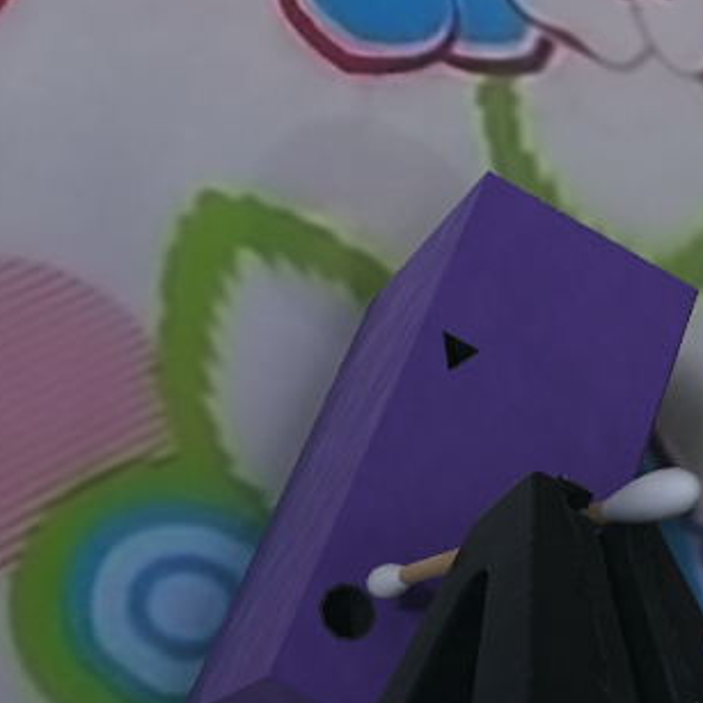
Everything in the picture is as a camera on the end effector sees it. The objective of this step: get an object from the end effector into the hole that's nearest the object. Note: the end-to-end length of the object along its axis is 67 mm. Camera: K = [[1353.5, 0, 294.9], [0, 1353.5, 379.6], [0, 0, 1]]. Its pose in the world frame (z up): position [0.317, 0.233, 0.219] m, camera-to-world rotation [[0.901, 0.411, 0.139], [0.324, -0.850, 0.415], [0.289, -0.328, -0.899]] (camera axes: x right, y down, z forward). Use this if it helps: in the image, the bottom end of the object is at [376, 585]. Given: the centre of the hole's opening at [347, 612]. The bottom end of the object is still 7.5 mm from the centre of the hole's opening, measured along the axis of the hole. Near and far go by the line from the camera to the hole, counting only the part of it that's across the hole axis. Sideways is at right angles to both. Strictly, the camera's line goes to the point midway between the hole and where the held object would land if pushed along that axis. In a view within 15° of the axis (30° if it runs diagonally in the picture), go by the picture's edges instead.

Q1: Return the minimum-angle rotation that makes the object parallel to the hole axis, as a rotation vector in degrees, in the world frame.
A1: [-3, -3, 0]
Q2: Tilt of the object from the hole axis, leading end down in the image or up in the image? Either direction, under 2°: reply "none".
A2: up
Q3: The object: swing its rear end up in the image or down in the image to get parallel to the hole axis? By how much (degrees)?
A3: up, 5°
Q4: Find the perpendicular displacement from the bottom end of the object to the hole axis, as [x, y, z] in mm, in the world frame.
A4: [-0.4, -2.4, 0.0]
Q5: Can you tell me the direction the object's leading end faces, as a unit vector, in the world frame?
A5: [-0.06, 0.06, -1.00]
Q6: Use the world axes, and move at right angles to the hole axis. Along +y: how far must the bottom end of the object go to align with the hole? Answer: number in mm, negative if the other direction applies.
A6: -2
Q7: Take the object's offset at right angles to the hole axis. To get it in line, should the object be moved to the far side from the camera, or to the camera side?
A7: To the camera side, 2 mm.
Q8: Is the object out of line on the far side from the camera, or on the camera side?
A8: On the far side from the camera, 2 mm.
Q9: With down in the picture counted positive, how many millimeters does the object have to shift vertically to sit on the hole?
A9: 1 mm
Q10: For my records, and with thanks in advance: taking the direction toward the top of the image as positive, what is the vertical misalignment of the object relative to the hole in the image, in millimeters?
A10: +1 mm
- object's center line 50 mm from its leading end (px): [583, 521]
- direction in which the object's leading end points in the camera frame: [-0.32, 0.25, 0.91]
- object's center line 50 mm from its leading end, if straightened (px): [564, 479]
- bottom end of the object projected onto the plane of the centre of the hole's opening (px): [356, 596]
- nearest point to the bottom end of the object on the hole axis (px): [367, 601]
